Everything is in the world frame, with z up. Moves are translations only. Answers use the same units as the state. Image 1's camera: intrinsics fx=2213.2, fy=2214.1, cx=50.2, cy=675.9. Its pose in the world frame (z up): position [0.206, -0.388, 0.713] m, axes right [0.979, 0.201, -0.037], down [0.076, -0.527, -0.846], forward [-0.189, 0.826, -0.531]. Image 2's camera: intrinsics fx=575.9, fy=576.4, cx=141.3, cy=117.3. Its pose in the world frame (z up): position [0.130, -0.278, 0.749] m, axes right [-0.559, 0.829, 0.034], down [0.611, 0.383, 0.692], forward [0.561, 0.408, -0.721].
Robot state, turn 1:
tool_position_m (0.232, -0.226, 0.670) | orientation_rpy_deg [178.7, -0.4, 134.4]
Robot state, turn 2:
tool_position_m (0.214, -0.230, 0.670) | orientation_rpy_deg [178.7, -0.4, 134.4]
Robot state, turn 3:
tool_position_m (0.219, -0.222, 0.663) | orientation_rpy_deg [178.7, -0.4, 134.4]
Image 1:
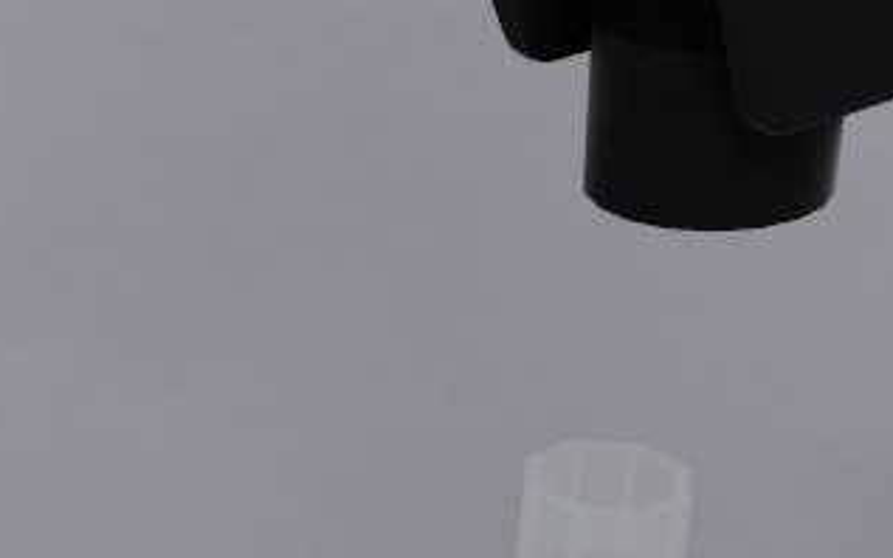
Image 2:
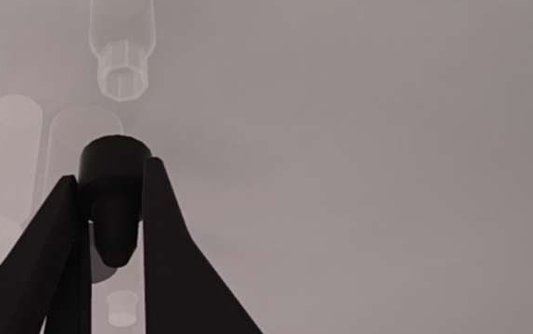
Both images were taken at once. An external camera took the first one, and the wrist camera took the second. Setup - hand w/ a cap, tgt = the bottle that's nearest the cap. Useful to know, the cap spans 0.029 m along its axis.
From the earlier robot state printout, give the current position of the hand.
(0.219, -0.222, 0.663)
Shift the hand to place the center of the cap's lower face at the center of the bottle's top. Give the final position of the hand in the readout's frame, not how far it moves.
(0.214, -0.223, 0.639)
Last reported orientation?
[178.7, -0.4, 134.4]
